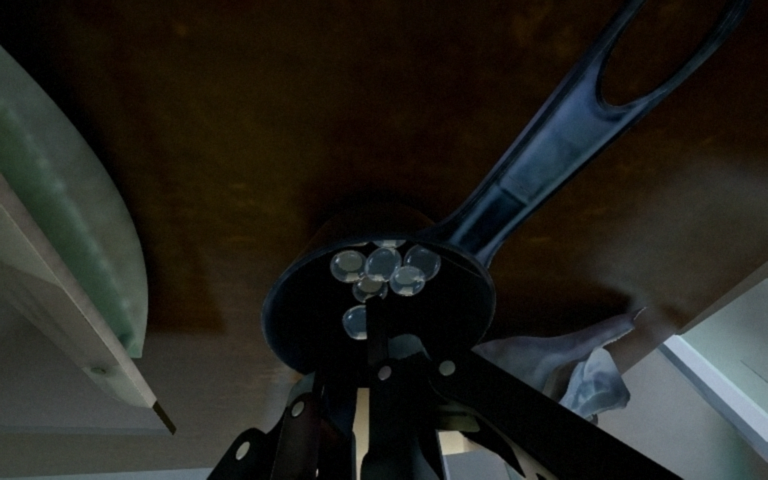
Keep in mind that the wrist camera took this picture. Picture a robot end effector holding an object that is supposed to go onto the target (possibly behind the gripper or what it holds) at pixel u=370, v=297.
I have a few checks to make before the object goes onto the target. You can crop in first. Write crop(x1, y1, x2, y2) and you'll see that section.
crop(310, 270, 410, 370)
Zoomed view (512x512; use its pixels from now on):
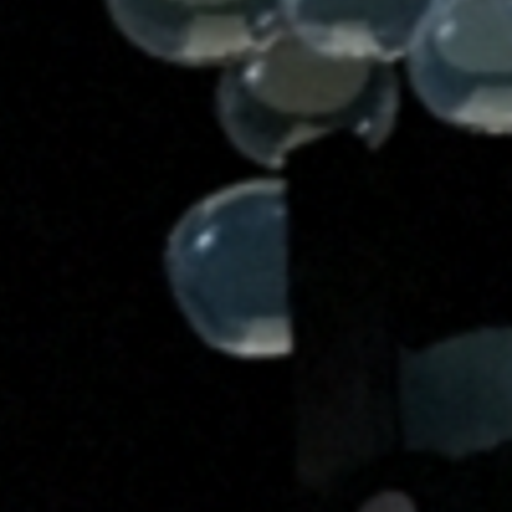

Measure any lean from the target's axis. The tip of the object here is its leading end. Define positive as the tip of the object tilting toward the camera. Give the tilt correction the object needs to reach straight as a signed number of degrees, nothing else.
10

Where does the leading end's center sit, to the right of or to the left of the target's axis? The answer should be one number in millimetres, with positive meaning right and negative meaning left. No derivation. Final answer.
-4

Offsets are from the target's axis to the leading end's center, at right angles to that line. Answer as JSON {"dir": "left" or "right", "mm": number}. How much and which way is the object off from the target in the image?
{"dir": "left", "mm": 4}

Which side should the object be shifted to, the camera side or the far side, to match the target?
The camera side, 2 mm.

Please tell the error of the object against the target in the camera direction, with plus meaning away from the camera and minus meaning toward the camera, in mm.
+2 mm
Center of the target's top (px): (310, 139)
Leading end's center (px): (268, 242)
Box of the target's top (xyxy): [253, 100, 366, 177]
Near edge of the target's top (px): (309, 100)
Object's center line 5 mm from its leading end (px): (268, 280)
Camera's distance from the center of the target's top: 13.8 cm
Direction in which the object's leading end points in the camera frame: [-0.08, -0.43, 0.90]
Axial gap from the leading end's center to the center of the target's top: 11 mm
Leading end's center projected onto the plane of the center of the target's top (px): (268, 156)
